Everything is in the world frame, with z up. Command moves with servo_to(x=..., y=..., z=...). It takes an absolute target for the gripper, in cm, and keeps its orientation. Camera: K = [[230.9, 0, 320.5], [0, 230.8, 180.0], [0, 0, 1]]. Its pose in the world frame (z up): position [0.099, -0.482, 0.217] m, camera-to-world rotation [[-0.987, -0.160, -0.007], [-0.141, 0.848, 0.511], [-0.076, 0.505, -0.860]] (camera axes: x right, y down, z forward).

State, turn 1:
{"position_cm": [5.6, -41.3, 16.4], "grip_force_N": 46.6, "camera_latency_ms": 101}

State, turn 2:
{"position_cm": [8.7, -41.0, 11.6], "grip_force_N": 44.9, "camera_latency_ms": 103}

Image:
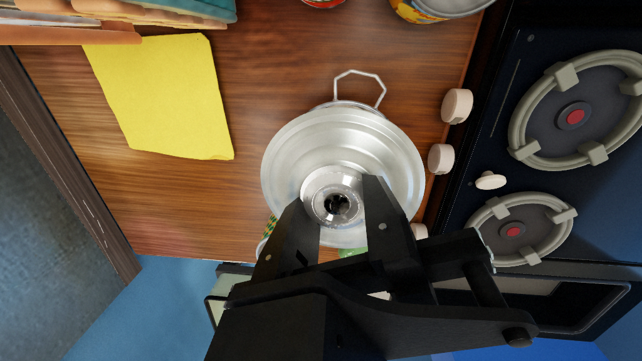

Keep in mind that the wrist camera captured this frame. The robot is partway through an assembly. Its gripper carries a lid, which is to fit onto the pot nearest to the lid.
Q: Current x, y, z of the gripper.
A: [8.7, -41.0, 11.6]
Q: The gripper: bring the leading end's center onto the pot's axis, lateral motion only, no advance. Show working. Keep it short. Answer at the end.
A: Now at [8.7, -41.0, 11.6]
Move by [-0.4, 1.4, 0.0]
x: 8.7 - 0.4 = 8.3
y: -41.0 + 1.4 = -39.6
z: 11.6 + 0.0 = 11.6
Answer: servo_to(x=8.3, y=-39.6, z=11.6)
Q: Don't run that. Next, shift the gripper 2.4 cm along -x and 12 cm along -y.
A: servo_to(x=6.3, y=-53.0, z=11.6)
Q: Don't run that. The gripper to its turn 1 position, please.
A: servo_to(x=5.6, y=-41.3, z=16.4)
